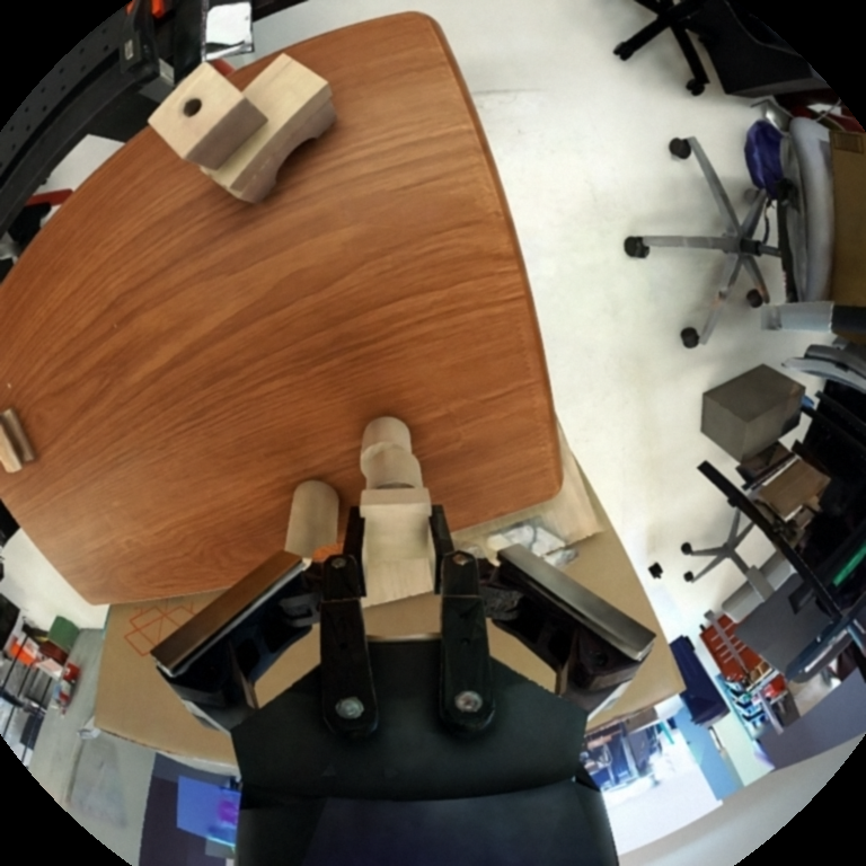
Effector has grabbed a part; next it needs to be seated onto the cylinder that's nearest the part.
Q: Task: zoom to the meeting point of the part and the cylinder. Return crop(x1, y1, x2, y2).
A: crop(330, 450, 460, 580)
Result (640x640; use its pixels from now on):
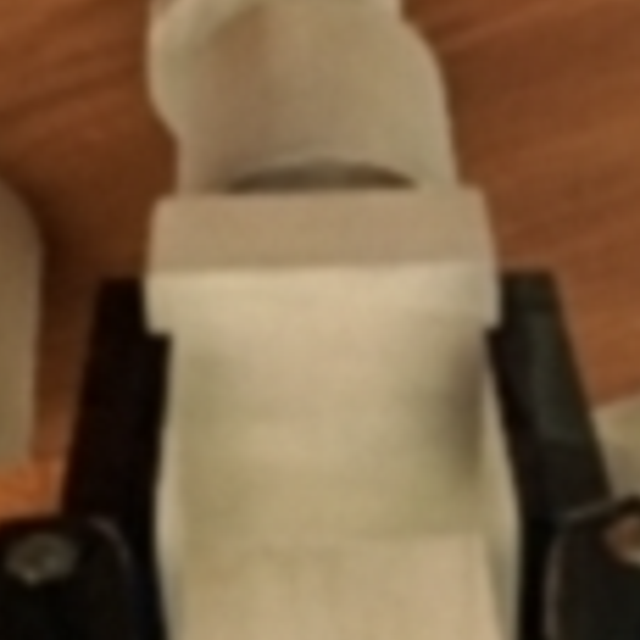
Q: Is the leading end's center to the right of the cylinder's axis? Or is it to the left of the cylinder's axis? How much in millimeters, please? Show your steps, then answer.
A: Leading end at (325, 326), cylinder at (321, 276)
Gap along the axis ≈ 7.5 mm
Pushed straight on, it lands at (323, 275)
Its miss has a component of 1.2 px right
Scale that way ≈ 10.31 px/mm
Offset = 1.2 / 10.31 = 0.1 mm
=> right, 0.1 mm
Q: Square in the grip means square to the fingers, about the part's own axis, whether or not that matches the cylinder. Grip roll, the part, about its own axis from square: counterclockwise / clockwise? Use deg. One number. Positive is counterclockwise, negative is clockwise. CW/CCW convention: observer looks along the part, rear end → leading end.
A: +2
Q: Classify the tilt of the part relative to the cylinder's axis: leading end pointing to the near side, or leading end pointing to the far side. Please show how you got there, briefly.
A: If it were straight, the part would be seen about 42° from end-on
It's seen about 31° from end-on
Its rear end leans 42 - 31 = 11° to the near side, so its leading end points to the far side
=> far side
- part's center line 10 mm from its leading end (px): (327, 384)
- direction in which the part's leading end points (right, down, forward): [-0.11, -0.31, 0.94]
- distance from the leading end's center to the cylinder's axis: 0.1 mm
